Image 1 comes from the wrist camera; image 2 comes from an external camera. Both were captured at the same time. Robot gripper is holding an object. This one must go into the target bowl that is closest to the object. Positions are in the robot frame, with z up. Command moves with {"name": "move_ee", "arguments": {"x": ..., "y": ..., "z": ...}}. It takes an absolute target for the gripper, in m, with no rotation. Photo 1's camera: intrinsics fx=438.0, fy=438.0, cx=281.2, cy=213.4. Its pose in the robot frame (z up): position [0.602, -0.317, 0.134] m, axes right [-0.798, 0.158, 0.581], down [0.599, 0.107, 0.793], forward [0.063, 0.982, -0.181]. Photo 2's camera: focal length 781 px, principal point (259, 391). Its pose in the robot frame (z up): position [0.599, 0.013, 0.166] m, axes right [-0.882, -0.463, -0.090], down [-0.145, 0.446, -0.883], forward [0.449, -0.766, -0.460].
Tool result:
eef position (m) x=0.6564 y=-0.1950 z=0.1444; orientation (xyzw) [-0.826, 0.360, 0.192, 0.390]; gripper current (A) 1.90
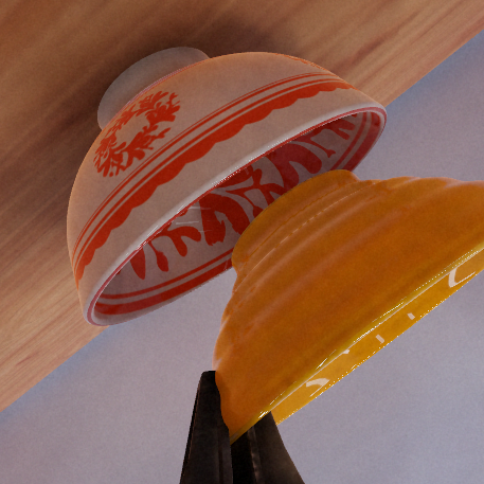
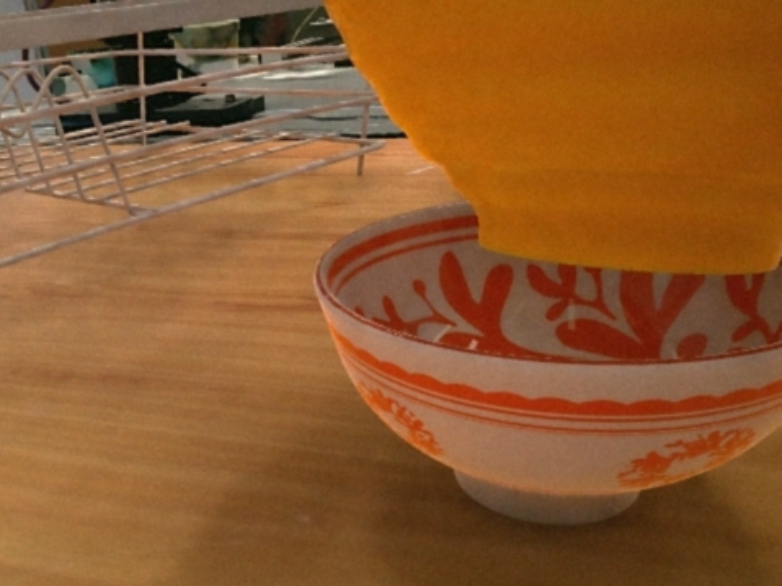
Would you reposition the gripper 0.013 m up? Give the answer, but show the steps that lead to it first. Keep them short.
Now at x=0.6564 y=-0.1950 z=0.1444
Move by x=0.0000 y=0.0000 z=0.0130
x: 0.6564 + 0.0000 = 0.6564
y: -0.1950 + 0.0000 = -0.1950
z: 0.1444 + 0.0130 = 0.1574
Final answer: {"name": "move_ee", "arguments": {"x": 0.6564, "y": -0.1950, "z": 0.1574}}
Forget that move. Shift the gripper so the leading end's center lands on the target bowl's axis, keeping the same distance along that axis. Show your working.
Now at x=0.6564 y=-0.1950 z=0.1444
Move by x=0.0123 y=-0.0147 z=0.0000
x: 0.6564 + 0.0123 = 0.6687
y: -0.1950 - 0.0147 = -0.2097
z: 0.1444 + 0.0000 = 0.1444
Final answer: {"name": "move_ee", "arguments": {"x": 0.6687, "y": -0.2097, "z": 0.1444}}
